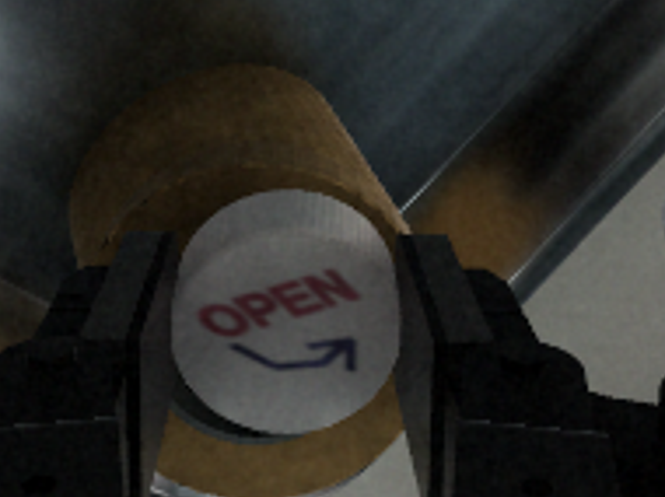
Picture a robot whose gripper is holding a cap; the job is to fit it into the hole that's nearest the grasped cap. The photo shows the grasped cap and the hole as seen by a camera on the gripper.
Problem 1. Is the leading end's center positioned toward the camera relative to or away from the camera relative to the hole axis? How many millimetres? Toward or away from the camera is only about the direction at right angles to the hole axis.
Toward, 13.3 mm
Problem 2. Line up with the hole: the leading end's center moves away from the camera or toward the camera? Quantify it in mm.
Away, 13.3 mm
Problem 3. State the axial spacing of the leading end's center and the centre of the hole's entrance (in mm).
12.8 mm
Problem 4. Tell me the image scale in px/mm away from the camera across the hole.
5.9
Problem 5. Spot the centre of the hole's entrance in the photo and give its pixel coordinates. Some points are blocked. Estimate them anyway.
[257, 338]
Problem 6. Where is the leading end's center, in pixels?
[286, 290]
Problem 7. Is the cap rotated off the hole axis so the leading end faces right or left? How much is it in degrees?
Right, 1 deg
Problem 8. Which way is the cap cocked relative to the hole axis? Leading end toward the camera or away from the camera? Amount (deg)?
Toward, 5 deg
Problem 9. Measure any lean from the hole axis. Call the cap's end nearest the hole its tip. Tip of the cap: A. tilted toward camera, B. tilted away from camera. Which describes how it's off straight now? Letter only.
A
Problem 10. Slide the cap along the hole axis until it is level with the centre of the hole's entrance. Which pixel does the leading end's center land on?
[285, 258]
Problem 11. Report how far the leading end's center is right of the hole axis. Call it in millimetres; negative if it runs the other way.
4.3
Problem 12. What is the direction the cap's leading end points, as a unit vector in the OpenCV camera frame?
[0.01, -0.25, 0.97]
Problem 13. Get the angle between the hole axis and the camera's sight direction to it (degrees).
25 deg
